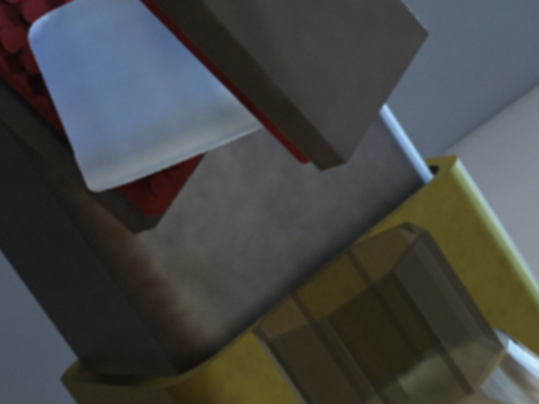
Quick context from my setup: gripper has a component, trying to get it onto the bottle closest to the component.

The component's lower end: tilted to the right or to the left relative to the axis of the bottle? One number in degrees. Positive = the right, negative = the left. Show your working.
Lower end at [210, 146]
10 mm back along its center line: [178, 72]
If it were straight, that would be at [165, 80]
The difference has a component of 15.3 px to the right
At about 8.08 px/mm, that's 15.3 / 8.08 = 1.9 mm
Its upper end leans asin(1.9 / 10) = 11° that way, so its lower end points to the left
Answer: -11

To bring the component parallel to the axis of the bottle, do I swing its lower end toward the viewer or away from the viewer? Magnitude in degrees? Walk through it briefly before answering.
If it were straight, the component would be seen about 81° from end-on
It's seen about 89° from end-on
Its upper end leans 89 - 81 = 8° away from the viewer, so its lower end points toward the viewer
Answer: away, 8°

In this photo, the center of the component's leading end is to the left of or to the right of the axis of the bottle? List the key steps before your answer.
Lower end at [210, 146], bottle at [338, 281]
Gap along the axis ≈ 23.1 mm
Pushed straight on, it lands at [311, 295]
Its miss has a component of 30.5 px to the left
Scale that way ≈ 7.89 px/mm
Offset = 30.5 / 7.89 = 3.9 mm
Answer: left
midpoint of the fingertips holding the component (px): [260, 121]
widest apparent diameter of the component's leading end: 256 px
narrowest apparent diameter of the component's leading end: 7 px
